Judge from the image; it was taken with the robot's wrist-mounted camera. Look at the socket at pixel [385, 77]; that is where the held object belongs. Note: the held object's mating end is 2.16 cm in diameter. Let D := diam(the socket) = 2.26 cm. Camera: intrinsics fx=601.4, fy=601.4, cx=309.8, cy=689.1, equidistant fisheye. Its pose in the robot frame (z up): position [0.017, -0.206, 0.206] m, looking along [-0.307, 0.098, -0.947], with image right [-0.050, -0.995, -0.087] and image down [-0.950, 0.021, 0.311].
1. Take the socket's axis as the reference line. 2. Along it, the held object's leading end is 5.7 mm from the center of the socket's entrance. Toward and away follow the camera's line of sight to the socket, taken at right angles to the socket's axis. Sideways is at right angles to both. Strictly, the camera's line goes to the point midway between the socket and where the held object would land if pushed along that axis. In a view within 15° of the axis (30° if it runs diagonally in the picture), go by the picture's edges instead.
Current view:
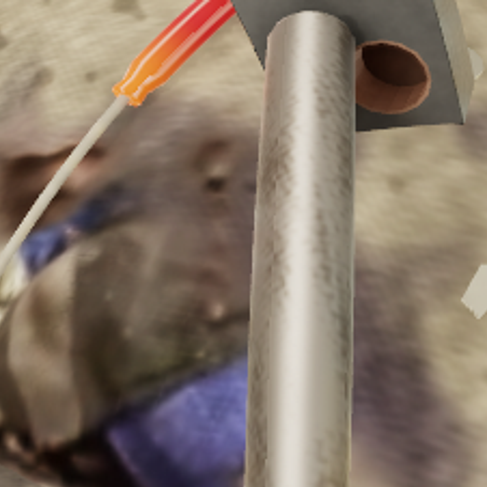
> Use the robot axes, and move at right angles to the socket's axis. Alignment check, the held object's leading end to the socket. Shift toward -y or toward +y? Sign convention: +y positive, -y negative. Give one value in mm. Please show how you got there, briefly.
Move to the right ≈ 23.0 mm, along [-0.49, -0.77, -0.42]
Move away from the viewer ≈ 1.5 mm, along [-0.28, 0.59, -0.76]
y: 23.0 × -0.77 + 1.5 × 0.59 = -16.8 mm
Final answer: -16.8

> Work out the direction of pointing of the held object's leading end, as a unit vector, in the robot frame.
[1.00, -0.07, -0.05]

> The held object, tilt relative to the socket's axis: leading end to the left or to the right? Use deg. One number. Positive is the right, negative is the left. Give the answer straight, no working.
-24

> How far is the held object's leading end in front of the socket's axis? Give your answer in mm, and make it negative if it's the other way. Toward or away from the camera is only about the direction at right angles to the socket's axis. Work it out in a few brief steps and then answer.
Leading end at (311, 35), socket at (385, 77)
Gap along the axis ≈ 5.7 mm
Pushed straight in, it lands at (317, 31)
Its miss has a component of 4.5 px toward the viewer
Scale that way ≈ 3.12 px/mm
Offset = 4.5 / 3.12 = 1.4 mm
Final answer: +1.4

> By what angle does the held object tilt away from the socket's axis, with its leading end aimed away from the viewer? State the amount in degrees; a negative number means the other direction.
-18

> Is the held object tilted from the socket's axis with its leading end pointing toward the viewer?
Yes

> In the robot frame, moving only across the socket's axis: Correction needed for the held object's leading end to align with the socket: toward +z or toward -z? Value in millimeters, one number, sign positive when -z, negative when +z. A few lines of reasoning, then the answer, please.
Move to the right ≈ 23.0 mm, along [-0.49, -0.77, -0.42]
Move away from the viewer ≈ 1.5 mm, along [-0.28, 0.59, -0.76]
z: 23.0 × -0.42 + 1.5 × -0.76 = -10.8 mm
Final answer: +10.8

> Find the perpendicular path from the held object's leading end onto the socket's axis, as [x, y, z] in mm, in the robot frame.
[-11.6, -16.8, -10.7]

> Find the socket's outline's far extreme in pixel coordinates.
(361, 103)
